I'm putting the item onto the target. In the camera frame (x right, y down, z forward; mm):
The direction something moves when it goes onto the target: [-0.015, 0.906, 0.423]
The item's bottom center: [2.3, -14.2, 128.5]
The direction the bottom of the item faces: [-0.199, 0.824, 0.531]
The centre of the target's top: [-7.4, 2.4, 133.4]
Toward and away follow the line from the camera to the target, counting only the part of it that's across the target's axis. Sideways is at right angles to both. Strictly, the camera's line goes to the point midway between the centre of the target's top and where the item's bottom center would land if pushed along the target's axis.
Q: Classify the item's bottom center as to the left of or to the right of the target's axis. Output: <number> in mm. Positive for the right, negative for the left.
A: +9.5

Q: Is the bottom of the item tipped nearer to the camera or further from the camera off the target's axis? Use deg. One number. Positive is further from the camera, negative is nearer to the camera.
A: +8

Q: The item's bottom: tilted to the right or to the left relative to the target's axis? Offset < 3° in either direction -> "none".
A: Left
